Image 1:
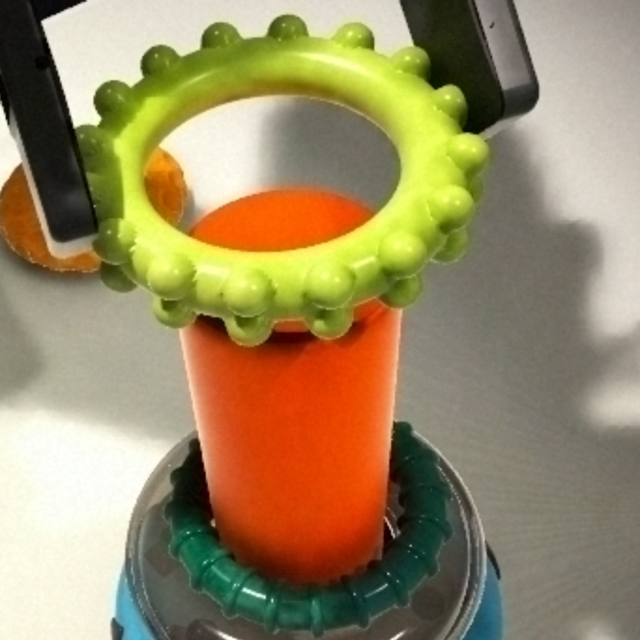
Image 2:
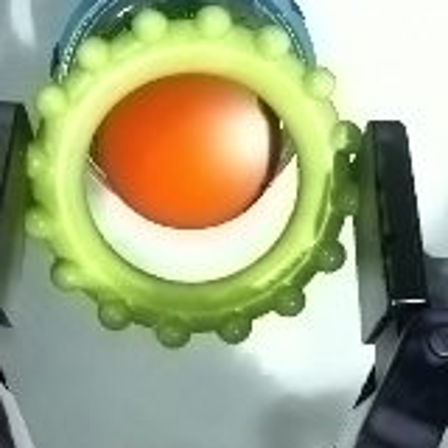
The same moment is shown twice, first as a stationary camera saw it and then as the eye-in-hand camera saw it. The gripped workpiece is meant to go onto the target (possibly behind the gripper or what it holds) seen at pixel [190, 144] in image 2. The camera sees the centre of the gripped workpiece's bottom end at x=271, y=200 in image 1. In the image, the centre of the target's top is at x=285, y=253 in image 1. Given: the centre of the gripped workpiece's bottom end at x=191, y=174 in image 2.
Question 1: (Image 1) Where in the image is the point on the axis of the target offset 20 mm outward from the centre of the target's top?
x=280, y=160
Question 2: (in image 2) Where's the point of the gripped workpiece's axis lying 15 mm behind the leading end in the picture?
x=192, y=186
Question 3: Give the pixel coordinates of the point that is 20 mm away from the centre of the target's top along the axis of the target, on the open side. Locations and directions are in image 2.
x=191, y=163
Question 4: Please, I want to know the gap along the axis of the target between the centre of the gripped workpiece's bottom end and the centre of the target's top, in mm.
8 mm
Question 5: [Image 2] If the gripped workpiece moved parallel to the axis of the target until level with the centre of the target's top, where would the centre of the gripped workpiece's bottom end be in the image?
x=190, y=166
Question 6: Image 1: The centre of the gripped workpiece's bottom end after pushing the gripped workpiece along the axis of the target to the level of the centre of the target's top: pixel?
x=273, y=237
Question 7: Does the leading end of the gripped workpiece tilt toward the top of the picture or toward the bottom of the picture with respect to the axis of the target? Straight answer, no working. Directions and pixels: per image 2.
down
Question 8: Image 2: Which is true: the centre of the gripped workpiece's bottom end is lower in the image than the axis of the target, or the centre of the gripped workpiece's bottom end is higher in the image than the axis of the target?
lower
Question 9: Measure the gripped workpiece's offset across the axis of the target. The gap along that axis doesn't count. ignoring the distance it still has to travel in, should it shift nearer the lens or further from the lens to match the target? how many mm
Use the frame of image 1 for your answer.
nearer the lens, 4 mm
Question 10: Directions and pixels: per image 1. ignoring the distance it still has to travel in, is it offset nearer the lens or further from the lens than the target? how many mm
further from the lens, 4 mm
